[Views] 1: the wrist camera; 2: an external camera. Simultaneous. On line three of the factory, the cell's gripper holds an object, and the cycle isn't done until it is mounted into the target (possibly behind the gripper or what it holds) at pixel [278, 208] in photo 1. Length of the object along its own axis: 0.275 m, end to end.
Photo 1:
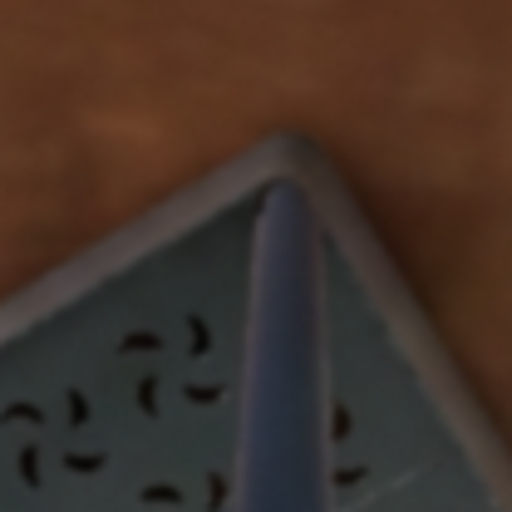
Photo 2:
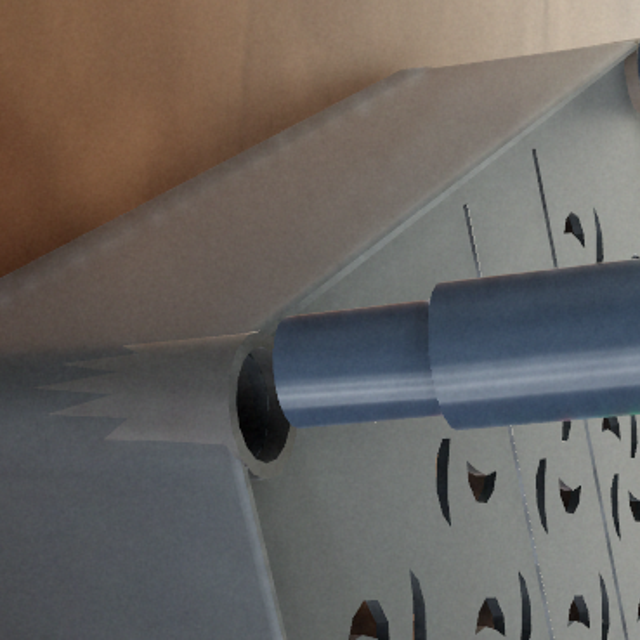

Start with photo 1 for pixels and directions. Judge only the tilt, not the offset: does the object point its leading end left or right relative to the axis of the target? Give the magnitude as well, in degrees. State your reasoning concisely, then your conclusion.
Leading end at (289, 206)
50 mm back along its center line: (288, 278)
If it were straight, that would be at (275, 256)
The difference has a component of 12.2 px right
At about 4.48 px/mm, that's 12.2 / 4.48 = 2.7 mm
Its back end leans asin(2.7 / 50) = 3° that way, so its leading end points left
=> 3° left
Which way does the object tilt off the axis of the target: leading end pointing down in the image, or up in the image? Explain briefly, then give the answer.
Leading end at (289, 206)
50 mm back along its center line: (288, 278)
If it were straight, that would be at (275, 256)
The difference has a component of 21.3 px down in the image
At about 4.35 px/mm, that's 21.3 / 4.35 = 4.9 mm
Its back end leans asin(4.9 / 50) = 6° that way, so its leading end points up in the image
=> Up
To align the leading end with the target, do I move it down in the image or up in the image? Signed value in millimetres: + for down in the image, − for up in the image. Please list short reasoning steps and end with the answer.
Leading end at (289, 206), target at (278, 208)
Gap along the axis ≈ 4.5 mm
Pushed straight in, it lands at (290, 202)
Its miss has a component of 6.2 px up in the image
Scale that way ≈ 3.84 px/mm
Offset = 6.2 / 3.84 = 1.6 mm
=> 1.6
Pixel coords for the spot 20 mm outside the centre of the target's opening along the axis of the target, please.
(272, 227)
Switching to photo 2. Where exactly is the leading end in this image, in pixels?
(293, 372)
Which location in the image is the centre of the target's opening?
(263, 404)
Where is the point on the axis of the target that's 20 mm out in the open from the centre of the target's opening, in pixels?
(427, 394)
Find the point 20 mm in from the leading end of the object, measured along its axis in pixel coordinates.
(467, 353)
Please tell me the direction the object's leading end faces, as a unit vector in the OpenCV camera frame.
[-0.92, 0.13, 0.36]
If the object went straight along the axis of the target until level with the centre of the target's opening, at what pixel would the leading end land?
(258, 374)
